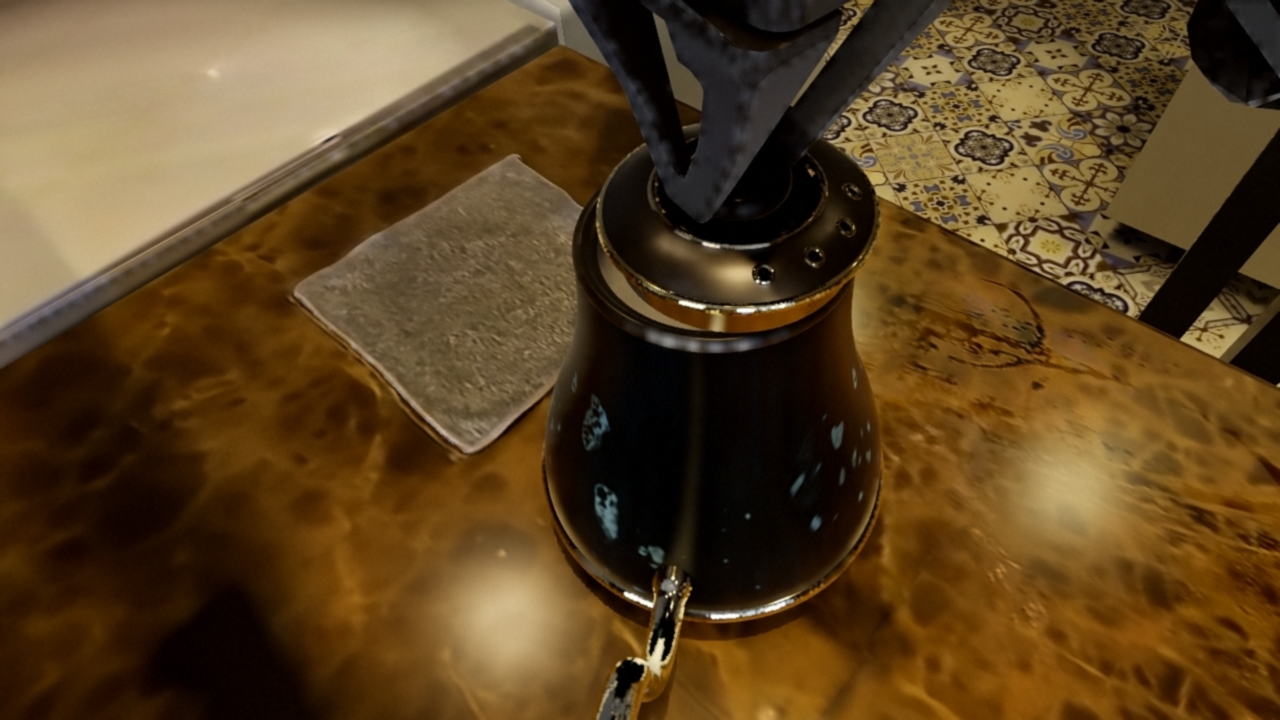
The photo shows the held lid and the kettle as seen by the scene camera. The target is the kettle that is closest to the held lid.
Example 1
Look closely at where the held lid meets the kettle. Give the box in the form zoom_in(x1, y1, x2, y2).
zoom_in(480, 60, 1080, 660)
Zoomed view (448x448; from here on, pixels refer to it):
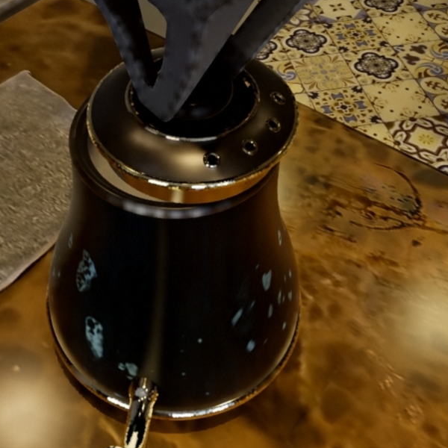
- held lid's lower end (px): (189, 136)
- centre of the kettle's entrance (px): (174, 127)
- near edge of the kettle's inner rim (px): (170, 204)
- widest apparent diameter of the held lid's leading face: 176 px
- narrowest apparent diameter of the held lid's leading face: 124 px
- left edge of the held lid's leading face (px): (102, 135)
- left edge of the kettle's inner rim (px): (76, 126)
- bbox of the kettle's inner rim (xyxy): [77, 67, 274, 202]
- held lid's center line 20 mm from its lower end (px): (191, 97)
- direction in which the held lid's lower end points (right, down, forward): [0.07, 0.60, 0.80]
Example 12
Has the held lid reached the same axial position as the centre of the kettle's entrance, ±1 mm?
no
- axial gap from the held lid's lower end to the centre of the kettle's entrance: 8 mm
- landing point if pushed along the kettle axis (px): (188, 150)
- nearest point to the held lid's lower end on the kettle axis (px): (174, 114)
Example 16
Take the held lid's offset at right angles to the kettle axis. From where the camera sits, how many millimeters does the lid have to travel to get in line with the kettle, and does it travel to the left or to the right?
6 mm, to the left
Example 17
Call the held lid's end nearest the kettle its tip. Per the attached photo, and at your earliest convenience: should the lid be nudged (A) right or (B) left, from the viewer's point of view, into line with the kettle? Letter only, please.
B
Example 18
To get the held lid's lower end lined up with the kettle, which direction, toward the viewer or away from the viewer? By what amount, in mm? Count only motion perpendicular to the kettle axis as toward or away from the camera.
away, 13 mm
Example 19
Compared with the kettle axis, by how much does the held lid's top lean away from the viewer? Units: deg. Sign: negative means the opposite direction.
0
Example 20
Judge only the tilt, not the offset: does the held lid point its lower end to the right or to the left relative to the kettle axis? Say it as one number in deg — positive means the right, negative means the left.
0
